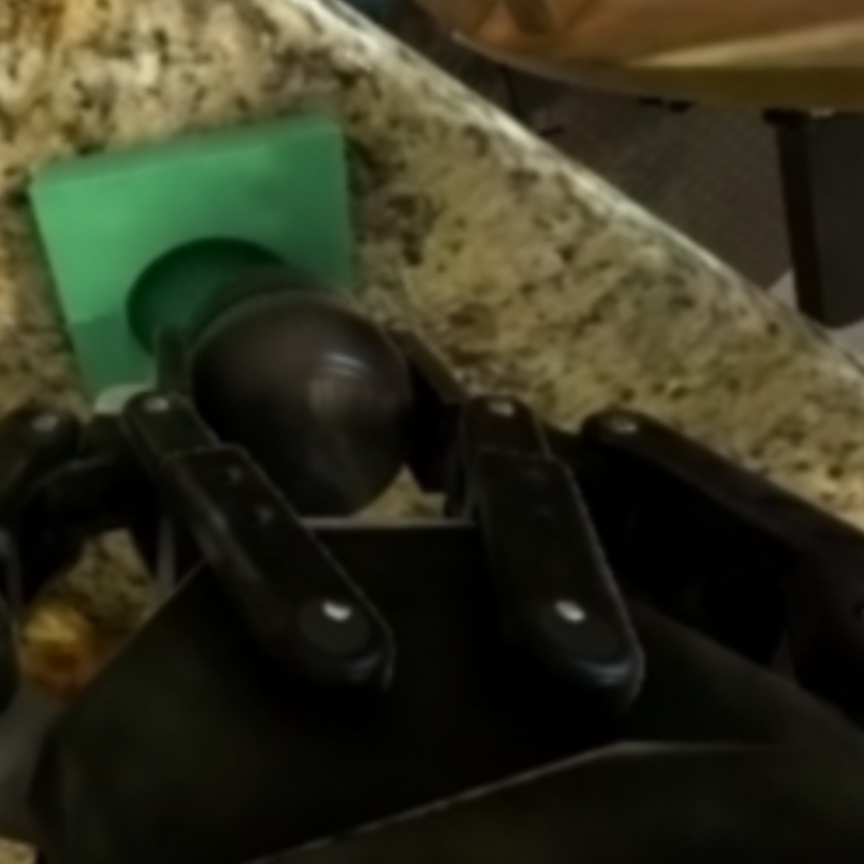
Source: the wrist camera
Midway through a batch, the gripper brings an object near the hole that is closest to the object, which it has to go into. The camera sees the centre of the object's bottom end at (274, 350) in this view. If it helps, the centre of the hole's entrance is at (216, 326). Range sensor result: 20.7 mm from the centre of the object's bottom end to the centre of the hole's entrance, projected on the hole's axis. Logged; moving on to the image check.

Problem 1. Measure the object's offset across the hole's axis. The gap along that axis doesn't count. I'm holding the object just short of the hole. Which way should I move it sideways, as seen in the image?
Left.

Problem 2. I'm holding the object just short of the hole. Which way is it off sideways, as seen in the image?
Right.

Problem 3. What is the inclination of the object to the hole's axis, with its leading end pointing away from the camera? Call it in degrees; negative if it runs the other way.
+1

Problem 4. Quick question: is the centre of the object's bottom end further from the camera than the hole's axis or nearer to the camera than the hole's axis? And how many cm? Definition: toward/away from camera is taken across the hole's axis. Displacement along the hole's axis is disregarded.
nearer, 0.1 cm

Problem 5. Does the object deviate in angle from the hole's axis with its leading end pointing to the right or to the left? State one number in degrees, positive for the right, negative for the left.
-1
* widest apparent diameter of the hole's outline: 189 px
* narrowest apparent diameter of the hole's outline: 167 px
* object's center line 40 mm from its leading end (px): (304, 447)
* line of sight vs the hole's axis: 29°
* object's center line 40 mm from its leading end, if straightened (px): (301, 449)
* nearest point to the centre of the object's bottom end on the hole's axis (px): (222, 365)
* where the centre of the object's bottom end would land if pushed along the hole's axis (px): (264, 312)
